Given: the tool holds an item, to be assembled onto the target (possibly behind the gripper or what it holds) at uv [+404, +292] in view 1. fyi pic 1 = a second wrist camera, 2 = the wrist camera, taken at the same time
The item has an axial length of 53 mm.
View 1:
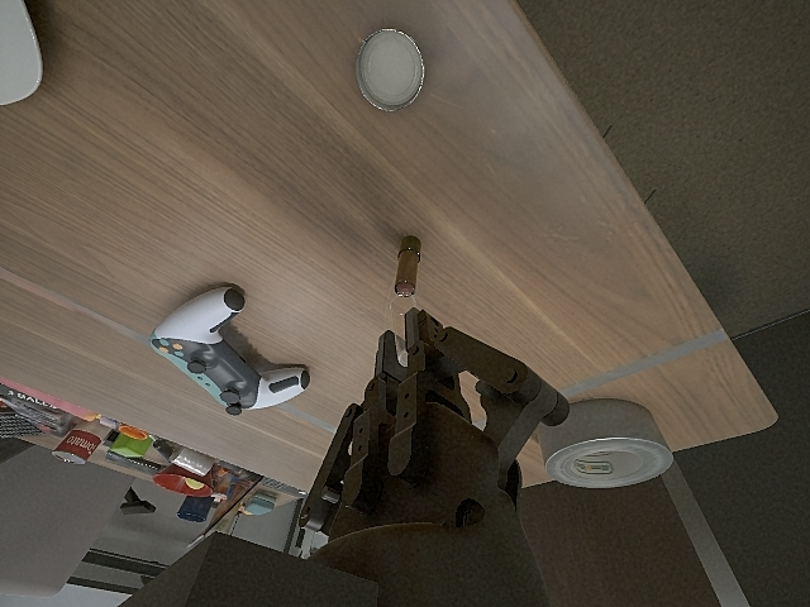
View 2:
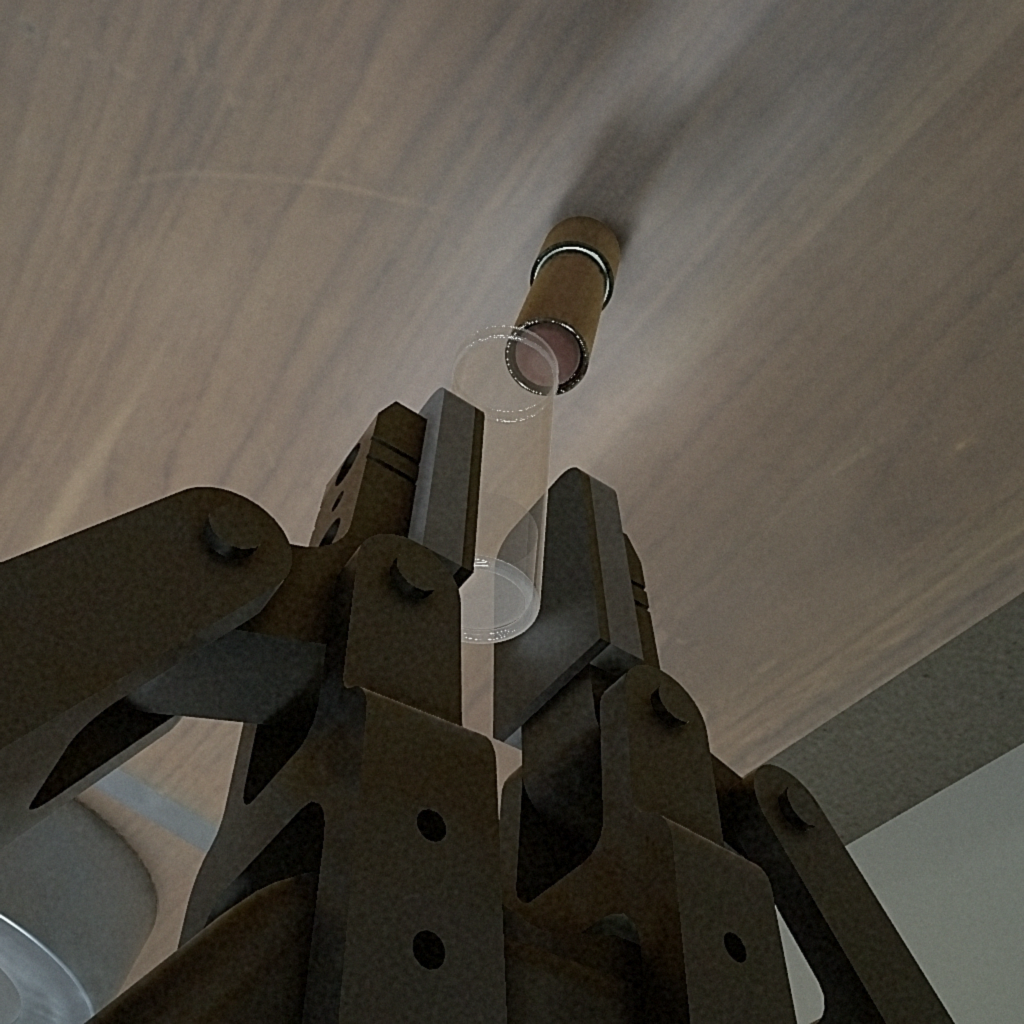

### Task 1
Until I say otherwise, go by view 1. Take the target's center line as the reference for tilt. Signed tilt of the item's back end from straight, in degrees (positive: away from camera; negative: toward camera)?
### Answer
-5°

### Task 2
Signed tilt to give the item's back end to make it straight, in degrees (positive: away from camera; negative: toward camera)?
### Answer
+5°

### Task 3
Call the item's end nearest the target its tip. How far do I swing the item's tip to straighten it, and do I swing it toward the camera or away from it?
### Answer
5°, toward the camera

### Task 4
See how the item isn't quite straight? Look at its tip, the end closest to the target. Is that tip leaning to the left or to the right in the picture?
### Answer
Left

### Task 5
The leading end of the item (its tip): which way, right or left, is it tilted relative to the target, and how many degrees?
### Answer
Left, 11°

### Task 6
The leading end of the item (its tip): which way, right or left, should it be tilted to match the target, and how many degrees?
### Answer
Right, 11°

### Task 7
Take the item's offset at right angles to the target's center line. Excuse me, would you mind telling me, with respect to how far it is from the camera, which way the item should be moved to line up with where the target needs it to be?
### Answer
Nearer the camera

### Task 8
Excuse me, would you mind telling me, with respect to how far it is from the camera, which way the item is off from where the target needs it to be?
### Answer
Too far from the camera

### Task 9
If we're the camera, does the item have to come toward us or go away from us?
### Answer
toward us
